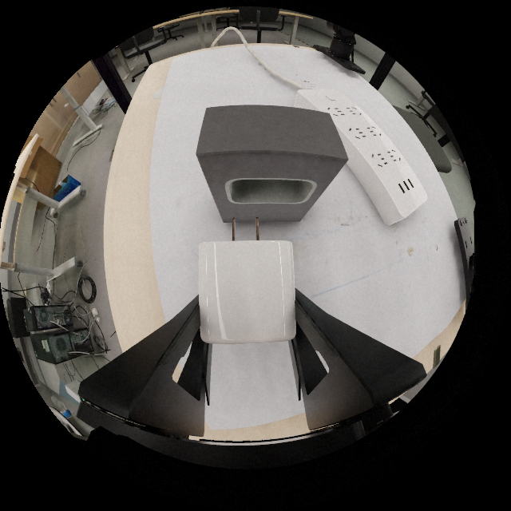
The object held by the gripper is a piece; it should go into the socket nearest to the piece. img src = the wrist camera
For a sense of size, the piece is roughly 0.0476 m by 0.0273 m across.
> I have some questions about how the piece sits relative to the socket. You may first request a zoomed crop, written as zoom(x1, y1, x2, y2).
zoom(100, 120, 330, 350)
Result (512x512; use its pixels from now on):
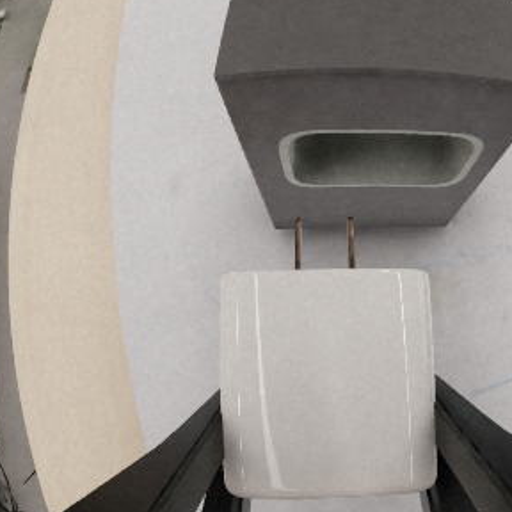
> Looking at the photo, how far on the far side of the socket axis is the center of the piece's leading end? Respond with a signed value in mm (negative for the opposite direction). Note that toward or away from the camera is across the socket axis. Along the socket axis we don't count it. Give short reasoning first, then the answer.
Leading end at (324, 217), socket at (380, 161)
Gap along the axis ≈ 17.8 mm
Pushed straight in, it lands at (323, 157)
Its miss has a component of 6.5 px nearer to the camera
Scale that way ≈ 1.78 px/mm
Offset = 6.5 / 1.78 = 3.7 mm
Answer: -3.7
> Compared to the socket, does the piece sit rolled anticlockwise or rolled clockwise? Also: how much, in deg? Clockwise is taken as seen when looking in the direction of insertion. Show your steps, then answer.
Across its leading end, its midline runs from (295, 218) to (352, 217)
Matched to the socket, that would run from (296, 218) to (352, 217)
So it's rolled about 2° clockwise
Answer: clockwise, 2°
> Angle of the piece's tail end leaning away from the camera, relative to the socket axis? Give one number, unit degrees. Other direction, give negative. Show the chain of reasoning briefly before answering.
If it were straight, the piece would be seen about 69° from end-on
It's seen about 68° from end-on
Its tail end leans 69 - 68 = 1° nearer to the camera, so its leading end points further from the camera
Answer: -1
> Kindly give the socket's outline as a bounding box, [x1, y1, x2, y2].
[288, 132, 474, 185]
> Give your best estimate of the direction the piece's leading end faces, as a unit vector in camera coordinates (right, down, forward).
[-0.03, -0.98, 0.18]
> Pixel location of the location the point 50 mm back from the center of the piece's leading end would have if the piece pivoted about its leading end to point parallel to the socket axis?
(329, 420)
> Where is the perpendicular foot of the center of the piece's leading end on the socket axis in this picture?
(384, 220)
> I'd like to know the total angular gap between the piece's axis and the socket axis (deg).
1°
